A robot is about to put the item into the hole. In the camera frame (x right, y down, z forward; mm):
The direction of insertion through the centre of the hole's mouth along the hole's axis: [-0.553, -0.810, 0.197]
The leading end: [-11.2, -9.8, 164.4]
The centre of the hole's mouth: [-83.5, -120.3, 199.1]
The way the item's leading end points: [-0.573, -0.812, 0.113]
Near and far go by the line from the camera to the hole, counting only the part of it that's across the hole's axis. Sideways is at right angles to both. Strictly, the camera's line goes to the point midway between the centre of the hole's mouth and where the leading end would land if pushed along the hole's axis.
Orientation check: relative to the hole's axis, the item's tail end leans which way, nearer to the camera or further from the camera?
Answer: Further
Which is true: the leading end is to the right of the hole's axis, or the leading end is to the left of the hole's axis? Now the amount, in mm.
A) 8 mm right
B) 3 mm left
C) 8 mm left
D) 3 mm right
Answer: B
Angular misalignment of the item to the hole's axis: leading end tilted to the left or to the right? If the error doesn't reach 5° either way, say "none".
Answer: none
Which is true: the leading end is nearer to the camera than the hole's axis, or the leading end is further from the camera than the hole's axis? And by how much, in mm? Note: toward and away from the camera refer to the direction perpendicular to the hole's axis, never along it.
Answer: Nearer, 8 mm
